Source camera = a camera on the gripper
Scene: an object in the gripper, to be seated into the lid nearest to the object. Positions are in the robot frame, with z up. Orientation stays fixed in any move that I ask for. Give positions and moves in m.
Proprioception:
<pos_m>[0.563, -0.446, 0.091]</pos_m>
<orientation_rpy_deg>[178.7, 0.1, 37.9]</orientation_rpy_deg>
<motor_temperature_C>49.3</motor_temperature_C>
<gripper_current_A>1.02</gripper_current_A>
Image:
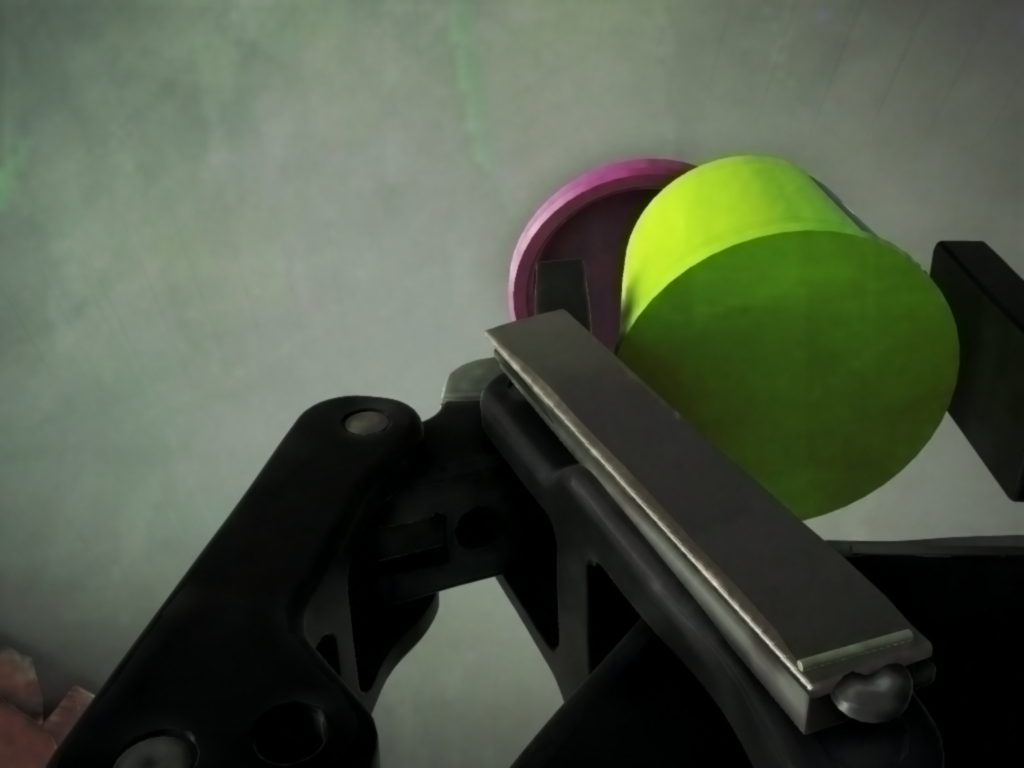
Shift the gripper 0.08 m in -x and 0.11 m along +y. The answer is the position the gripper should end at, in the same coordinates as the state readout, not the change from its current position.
[0.483, -0.336, 0.091]
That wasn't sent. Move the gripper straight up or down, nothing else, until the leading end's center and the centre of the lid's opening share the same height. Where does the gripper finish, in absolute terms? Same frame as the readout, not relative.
[0.563, -0.446, 0.074]
